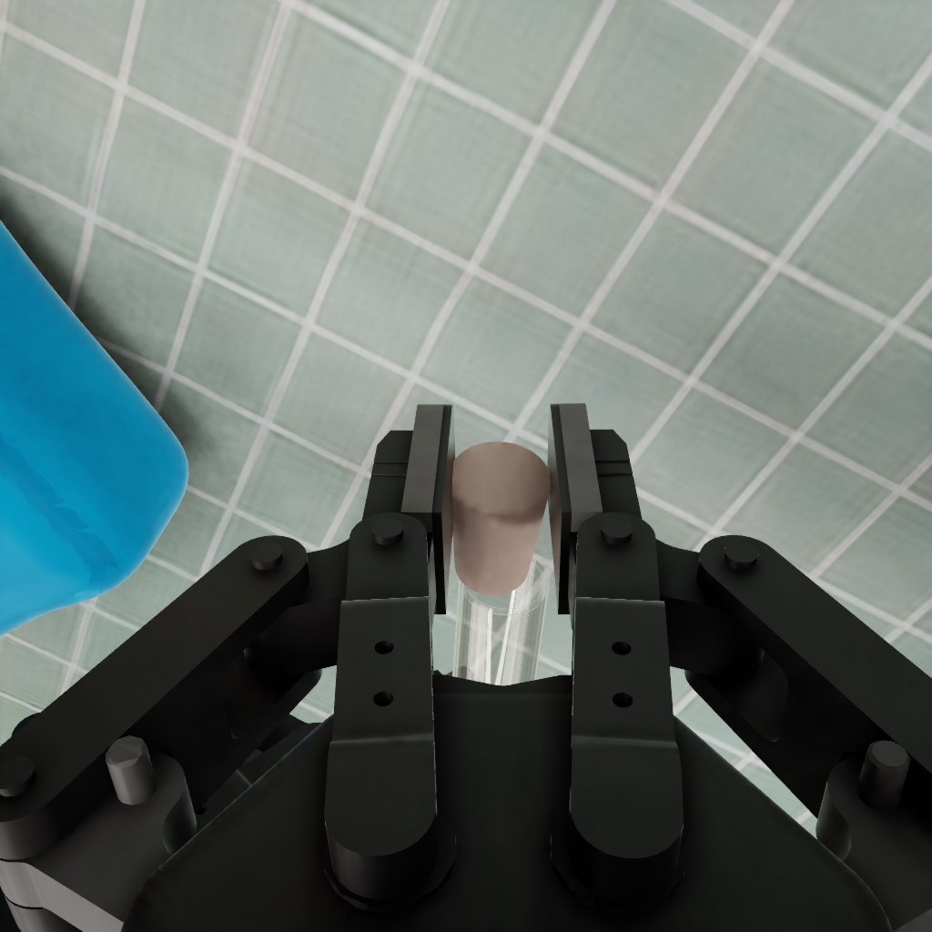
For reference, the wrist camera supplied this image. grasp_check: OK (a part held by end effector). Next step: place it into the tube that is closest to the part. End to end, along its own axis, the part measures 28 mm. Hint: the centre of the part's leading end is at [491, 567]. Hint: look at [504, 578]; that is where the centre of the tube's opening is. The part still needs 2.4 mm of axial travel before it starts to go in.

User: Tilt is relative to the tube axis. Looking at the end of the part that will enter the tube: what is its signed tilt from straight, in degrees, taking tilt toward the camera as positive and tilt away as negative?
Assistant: -7°
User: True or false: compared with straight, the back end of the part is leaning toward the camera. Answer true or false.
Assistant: true
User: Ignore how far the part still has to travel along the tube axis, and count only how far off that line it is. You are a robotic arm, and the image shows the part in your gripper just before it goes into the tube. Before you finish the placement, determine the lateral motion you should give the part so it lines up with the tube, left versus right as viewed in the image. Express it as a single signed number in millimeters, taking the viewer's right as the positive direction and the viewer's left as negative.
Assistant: +2.9 mm
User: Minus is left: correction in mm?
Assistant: 2.9 mm
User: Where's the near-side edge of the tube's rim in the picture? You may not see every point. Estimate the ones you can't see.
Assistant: [501, 607]
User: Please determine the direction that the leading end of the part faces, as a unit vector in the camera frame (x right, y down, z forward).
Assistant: [-0.04, 0.70, 0.71]
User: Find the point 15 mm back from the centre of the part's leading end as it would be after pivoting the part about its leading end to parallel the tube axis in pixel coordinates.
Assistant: [496, 513]
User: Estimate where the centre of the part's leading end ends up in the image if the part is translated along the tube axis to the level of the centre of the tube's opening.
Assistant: [490, 575]
